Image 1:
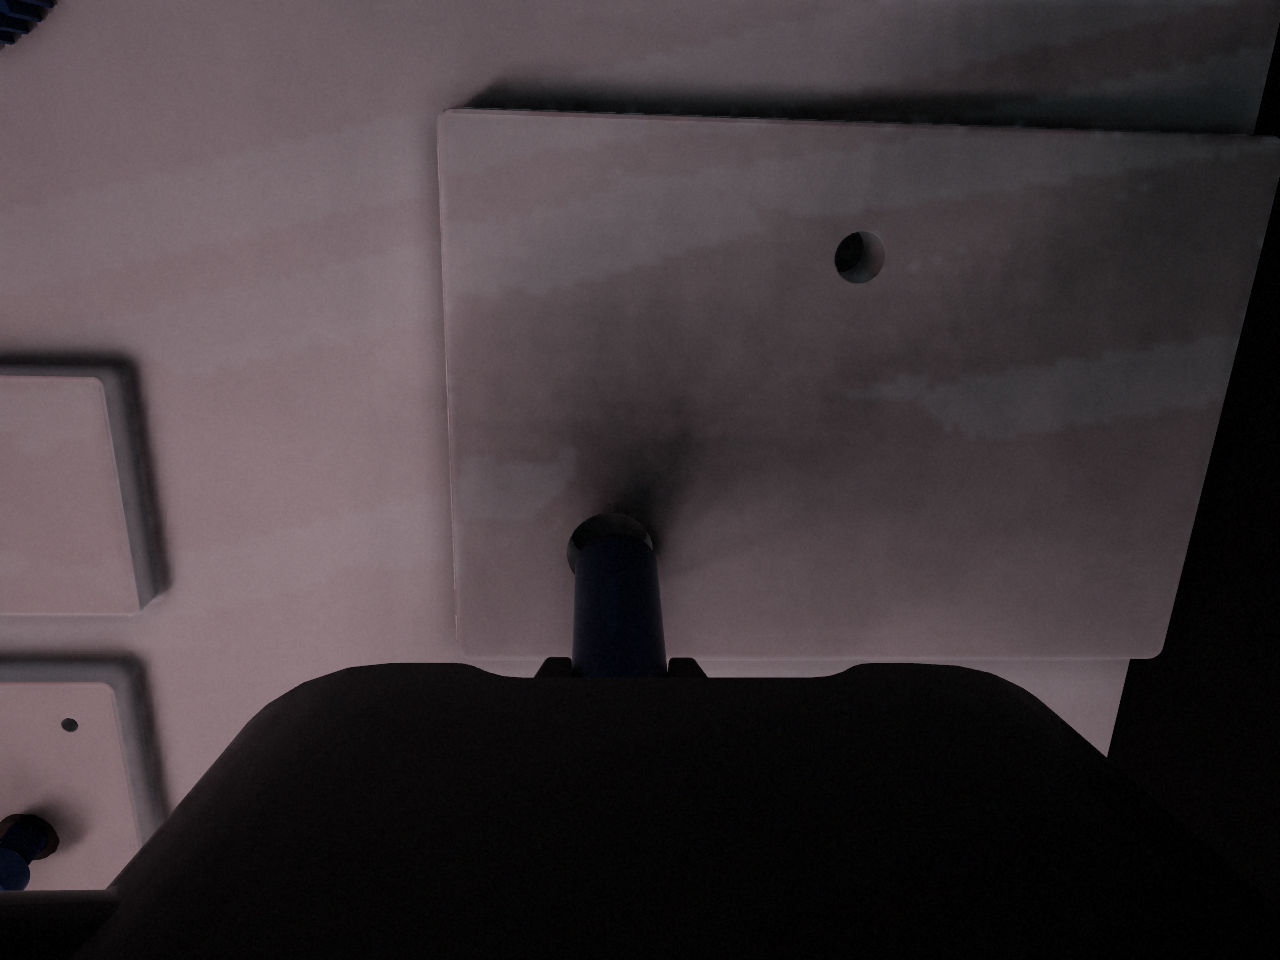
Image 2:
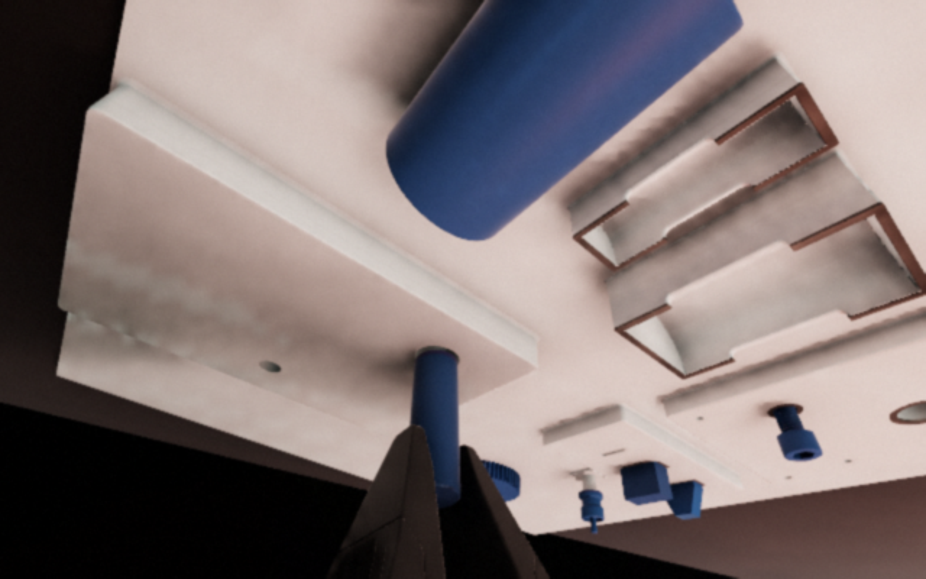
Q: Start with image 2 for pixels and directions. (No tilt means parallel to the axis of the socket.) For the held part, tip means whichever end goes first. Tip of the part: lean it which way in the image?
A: Right
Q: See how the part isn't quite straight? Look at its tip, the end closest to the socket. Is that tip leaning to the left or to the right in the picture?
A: Left
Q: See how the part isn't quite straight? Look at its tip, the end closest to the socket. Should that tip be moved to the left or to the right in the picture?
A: Right
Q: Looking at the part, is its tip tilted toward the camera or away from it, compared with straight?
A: away
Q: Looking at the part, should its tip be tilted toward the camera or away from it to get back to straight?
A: toward
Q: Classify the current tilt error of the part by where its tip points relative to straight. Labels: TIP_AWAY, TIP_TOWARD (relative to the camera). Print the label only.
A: TIP_AWAY
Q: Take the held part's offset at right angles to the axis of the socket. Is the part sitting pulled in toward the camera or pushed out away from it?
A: Pulled in toward the camera, 1.9 mm.
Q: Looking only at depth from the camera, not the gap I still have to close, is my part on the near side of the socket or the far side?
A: It's on the near side.
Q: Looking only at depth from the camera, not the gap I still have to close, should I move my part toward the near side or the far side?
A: Toward the far side.
